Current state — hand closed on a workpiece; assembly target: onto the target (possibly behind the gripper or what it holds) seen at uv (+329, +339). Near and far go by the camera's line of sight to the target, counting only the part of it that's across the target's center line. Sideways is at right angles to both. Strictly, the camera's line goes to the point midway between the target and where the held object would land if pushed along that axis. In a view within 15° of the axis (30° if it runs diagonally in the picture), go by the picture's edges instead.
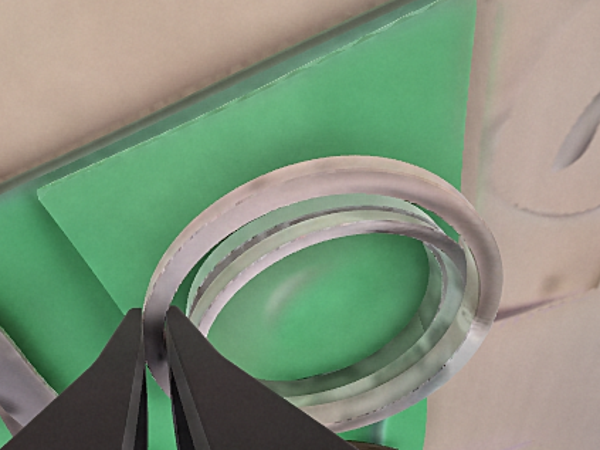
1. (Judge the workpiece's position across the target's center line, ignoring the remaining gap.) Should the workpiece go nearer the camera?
No

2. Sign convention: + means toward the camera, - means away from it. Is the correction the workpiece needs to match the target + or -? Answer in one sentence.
The correction is -.

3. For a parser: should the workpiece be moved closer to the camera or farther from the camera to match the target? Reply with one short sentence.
It should be moved farther from the camera.

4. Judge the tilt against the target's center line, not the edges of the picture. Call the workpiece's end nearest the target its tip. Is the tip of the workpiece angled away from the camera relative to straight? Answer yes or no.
yes

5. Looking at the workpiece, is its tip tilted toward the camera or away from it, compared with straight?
away

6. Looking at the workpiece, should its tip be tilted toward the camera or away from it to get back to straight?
toward

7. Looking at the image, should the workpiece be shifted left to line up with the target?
No

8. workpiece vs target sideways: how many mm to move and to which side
0.8 mm, right
